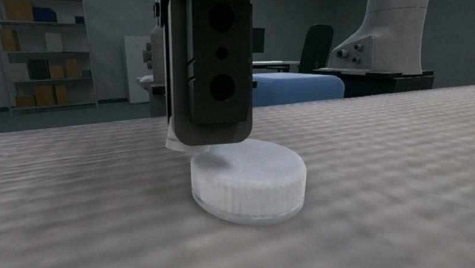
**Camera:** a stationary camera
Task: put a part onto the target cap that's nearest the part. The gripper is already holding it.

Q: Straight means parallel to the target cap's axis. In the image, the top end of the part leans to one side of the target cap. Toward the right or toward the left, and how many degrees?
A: Toward the right, 6°
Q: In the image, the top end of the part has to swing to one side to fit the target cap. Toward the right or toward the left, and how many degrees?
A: Toward the left, 6°
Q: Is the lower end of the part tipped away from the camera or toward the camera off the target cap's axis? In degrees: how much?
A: toward, 13°
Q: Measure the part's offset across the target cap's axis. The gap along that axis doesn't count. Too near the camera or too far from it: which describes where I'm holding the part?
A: Too near the camera.
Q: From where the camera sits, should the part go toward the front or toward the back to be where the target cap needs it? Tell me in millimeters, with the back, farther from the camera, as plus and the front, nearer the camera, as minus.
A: +5.8 mm
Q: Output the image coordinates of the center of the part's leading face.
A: x=187, y=148
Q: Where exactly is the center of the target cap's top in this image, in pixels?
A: x=246, y=155
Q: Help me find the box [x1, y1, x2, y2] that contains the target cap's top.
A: [192, 137, 305, 183]
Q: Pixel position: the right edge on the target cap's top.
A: x=302, y=156
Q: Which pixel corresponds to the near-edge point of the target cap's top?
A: x=254, y=183
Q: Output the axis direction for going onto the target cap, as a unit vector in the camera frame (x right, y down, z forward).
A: [0.02, 0.97, 0.25]
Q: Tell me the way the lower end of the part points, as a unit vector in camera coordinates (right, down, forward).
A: [-0.11, 0.99, 0.04]
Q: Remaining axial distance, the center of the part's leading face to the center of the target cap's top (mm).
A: 4.7 mm
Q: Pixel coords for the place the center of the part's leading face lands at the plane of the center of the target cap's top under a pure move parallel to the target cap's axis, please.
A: x=187, y=161
